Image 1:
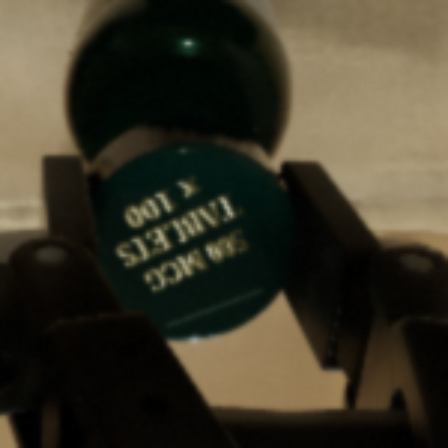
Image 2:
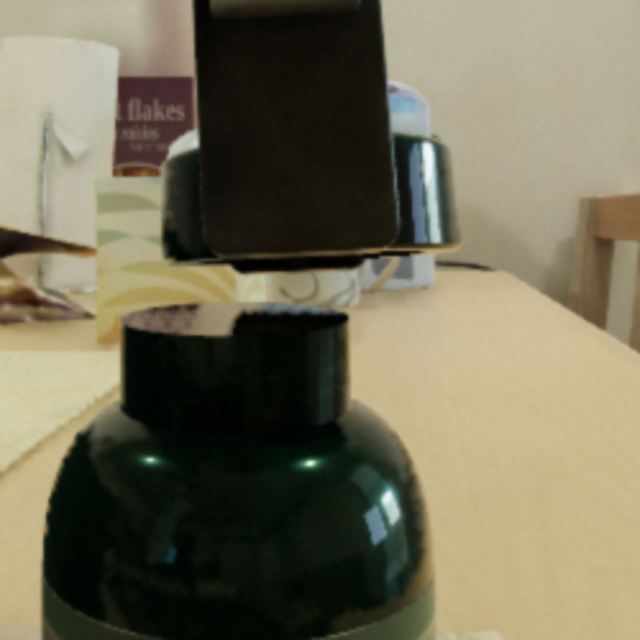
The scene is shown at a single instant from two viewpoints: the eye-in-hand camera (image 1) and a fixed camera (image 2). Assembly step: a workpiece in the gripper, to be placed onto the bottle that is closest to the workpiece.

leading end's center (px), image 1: [178, 215]
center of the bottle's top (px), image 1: [176, 148]
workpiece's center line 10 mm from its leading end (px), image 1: [185, 239]
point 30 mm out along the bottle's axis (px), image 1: [175, 223]
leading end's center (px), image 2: [310, 258]
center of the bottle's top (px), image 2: [233, 316]
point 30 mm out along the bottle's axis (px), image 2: [230, 93]
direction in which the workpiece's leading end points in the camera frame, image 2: [0.04, 0.98, -0.19]
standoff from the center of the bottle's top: 7.6 mm
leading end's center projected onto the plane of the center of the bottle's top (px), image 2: [311, 315]
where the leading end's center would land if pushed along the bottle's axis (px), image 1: [178, 196]
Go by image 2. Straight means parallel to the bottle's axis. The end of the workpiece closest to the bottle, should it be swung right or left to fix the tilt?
It should be swung left.
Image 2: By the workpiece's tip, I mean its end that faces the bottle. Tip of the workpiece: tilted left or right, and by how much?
Right by 2°
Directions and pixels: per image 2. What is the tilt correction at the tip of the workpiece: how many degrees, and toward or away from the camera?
7° away from the camera
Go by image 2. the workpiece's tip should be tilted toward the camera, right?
no
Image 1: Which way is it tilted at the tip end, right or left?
left
